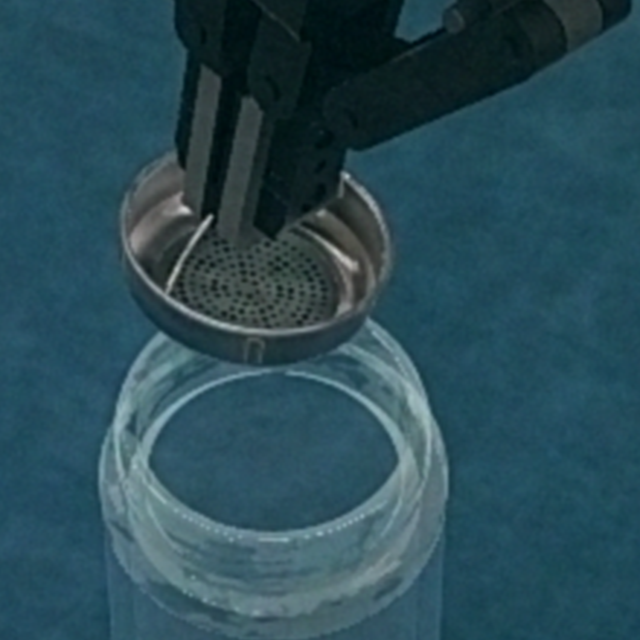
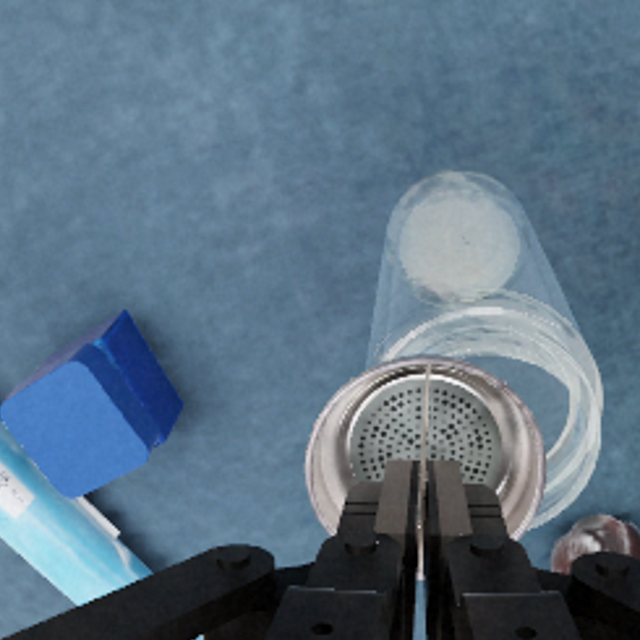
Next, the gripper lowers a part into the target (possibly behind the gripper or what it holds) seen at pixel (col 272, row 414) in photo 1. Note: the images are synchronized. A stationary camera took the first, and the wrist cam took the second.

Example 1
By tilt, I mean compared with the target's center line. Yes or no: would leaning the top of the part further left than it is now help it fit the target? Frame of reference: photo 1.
yes

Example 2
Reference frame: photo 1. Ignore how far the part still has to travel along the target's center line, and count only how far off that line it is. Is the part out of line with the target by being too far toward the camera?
No

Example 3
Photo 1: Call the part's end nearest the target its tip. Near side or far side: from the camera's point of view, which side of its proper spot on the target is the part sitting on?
Far side

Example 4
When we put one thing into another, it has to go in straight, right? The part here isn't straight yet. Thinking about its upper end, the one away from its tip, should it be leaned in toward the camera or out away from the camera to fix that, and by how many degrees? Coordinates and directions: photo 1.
In toward the camera, 8 degrees.

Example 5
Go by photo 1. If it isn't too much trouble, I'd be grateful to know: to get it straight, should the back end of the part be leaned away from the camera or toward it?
Toward

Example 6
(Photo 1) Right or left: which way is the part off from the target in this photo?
It's off to the left.

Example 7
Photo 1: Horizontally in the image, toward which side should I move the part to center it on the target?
The right.

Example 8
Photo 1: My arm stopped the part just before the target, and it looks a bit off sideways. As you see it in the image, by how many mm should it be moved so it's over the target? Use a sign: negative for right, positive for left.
-4.7 mm
